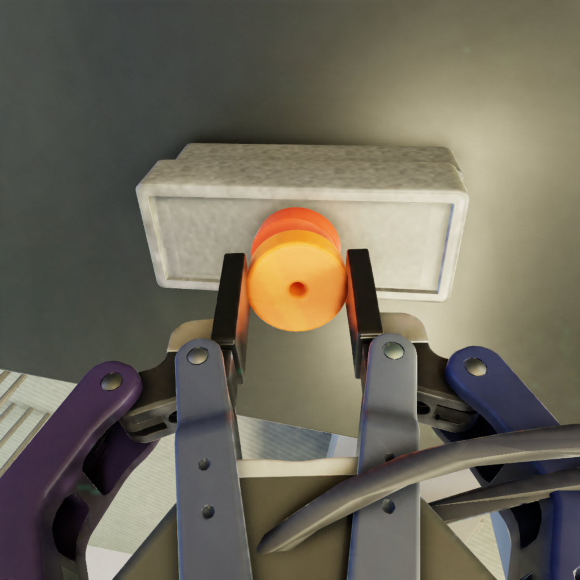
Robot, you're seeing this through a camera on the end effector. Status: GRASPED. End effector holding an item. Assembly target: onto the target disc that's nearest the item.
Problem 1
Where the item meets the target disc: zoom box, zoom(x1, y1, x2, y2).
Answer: zoom(210, 130, 420, 340)
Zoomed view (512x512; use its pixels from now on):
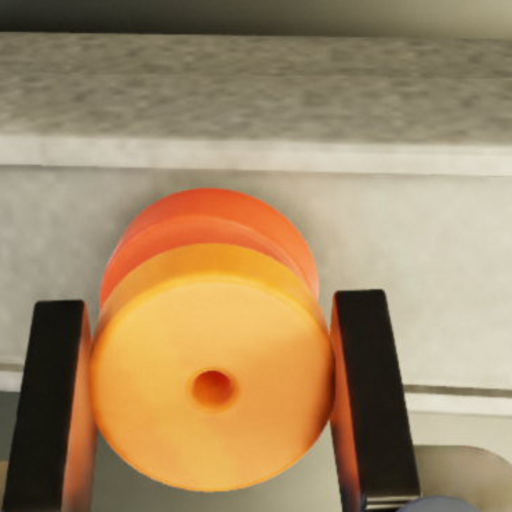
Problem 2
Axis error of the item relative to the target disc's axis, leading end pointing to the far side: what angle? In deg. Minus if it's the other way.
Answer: 5.6
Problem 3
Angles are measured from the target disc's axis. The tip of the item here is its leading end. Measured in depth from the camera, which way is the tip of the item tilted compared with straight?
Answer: Away from the camera
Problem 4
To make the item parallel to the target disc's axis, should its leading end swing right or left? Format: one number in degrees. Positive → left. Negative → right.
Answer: -7.1
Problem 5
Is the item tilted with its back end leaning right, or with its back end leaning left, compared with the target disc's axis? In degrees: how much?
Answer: 7.1 deg right
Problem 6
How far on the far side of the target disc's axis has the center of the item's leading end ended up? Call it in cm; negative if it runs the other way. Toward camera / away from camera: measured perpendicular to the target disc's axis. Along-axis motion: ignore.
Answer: -0.22
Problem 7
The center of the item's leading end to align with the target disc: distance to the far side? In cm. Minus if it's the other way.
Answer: 0.22
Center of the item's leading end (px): (210, 351)
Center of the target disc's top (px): (204, 318)
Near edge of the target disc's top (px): (229, 219)
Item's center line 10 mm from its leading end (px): (211, 385)
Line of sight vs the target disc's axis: 30.1 deg
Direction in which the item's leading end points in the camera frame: [0.00, -0.49, 0.87]
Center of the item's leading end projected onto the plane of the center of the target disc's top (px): (221, 309)
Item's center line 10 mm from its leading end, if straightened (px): (201, 389)
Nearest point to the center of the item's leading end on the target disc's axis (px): (193, 360)
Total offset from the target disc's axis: 0.30 cm
